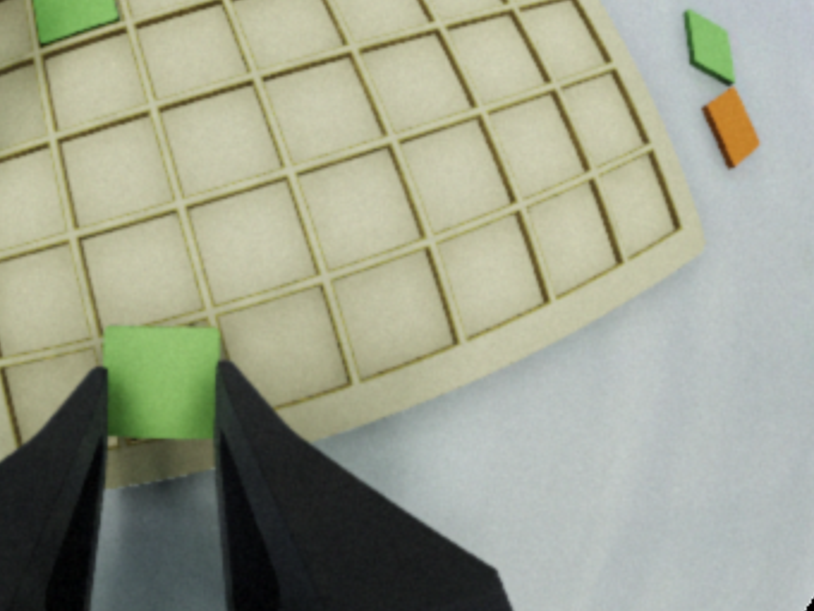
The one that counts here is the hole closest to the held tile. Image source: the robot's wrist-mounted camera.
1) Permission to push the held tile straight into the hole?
Not yet. Tilt the held tile's tail end 5.4 deg to the left and 3.8 deg toward the top of the picture, pivoting on its leading end. Roll it 16.0 deg anticlockwise, as seen from its tail end. Shift the held tile 0.001 m to the left and 0.002 m toward the bottom of the picture. Then slide it straight in.
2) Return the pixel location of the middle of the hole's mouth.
(167, 383)
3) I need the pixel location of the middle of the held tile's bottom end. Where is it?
(161, 381)
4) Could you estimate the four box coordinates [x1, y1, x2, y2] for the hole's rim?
[102, 319, 234, 444]
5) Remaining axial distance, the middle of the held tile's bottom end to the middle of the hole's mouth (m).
Can't tell exactly from nearly end-on: roughly 0.007 to 0.022 m. A side view would settle it.
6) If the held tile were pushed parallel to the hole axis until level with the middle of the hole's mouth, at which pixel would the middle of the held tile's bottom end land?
(169, 376)
